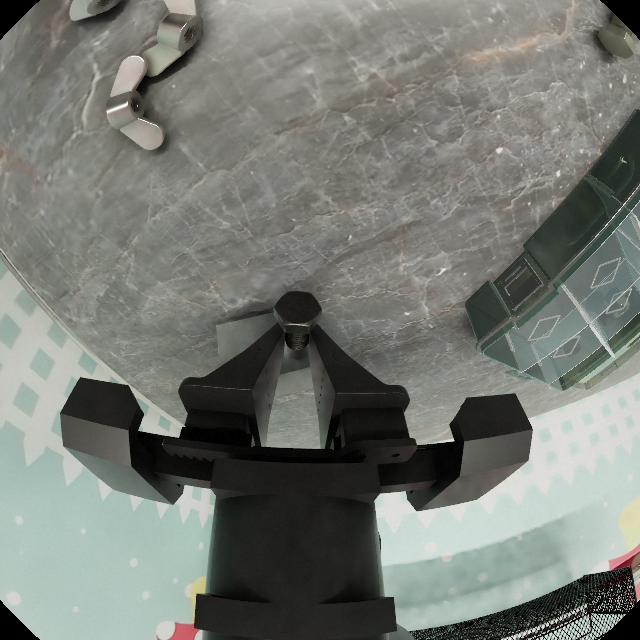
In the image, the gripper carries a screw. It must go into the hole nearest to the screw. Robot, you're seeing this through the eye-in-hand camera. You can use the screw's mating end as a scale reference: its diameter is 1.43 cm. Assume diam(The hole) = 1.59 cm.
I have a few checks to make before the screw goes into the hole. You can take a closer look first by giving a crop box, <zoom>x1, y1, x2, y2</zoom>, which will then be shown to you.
<zoom>250, 280, 370, 400</zoom>
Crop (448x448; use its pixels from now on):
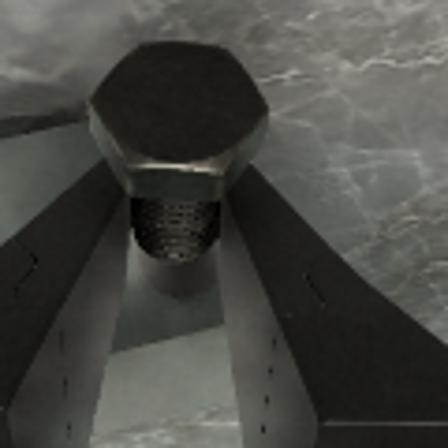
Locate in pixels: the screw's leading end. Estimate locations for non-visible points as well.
[175, 230]
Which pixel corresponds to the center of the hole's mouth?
[182, 261]
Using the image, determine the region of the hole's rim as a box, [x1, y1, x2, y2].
[138, 226, 226, 297]
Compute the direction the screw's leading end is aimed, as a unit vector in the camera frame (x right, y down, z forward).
[-0.08, 0.58, 0.81]
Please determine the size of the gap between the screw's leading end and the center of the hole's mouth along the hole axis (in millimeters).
19 mm
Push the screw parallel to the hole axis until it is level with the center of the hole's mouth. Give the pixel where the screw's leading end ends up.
[182, 297]
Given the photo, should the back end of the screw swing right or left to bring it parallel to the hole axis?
left
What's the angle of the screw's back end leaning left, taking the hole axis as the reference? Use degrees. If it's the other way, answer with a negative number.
-4
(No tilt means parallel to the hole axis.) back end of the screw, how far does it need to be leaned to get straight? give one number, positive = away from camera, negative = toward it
+8°
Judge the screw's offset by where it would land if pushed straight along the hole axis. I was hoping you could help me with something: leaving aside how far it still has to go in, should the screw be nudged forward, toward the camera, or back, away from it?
back
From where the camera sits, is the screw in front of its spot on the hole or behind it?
in front
